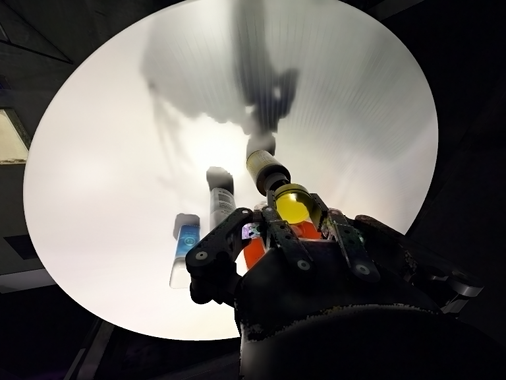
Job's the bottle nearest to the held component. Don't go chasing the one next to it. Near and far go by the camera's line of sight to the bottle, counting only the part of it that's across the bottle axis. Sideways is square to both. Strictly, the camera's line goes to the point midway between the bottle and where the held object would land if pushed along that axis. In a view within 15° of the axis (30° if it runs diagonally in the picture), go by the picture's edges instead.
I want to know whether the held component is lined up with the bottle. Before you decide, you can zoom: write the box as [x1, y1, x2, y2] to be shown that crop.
[230, 130, 330, 230]
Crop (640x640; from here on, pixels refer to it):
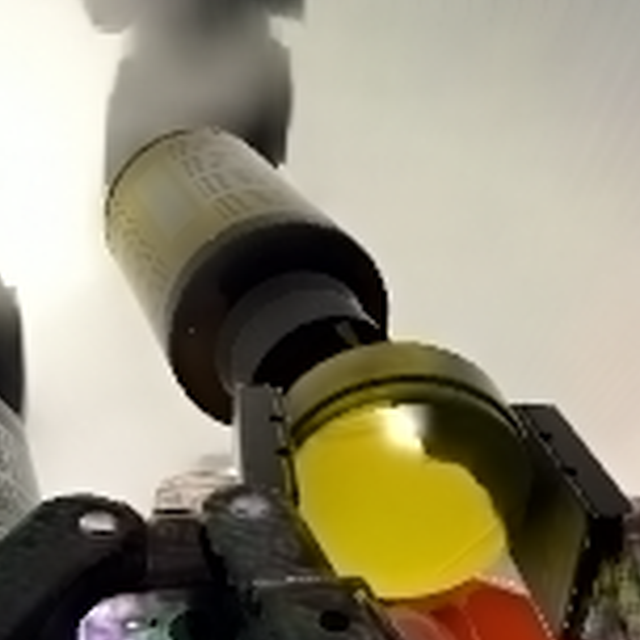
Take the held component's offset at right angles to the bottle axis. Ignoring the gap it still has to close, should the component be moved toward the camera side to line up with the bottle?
No
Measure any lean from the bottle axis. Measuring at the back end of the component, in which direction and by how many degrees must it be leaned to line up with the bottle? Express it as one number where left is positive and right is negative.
-13.4°
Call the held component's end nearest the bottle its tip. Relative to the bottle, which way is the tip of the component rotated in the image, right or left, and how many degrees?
Right, 13.4 degrees
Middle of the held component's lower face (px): (387, 449)
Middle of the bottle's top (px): (325, 388)
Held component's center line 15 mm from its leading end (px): (402, 505)
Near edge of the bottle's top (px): (282, 335)
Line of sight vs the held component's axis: 35.6°
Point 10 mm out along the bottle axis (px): (344, 413)
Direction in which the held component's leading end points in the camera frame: [0.04, -0.51, 0.86]
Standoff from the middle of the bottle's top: 34.2 mm
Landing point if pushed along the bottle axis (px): (312, 355)
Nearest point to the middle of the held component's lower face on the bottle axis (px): (400, 485)
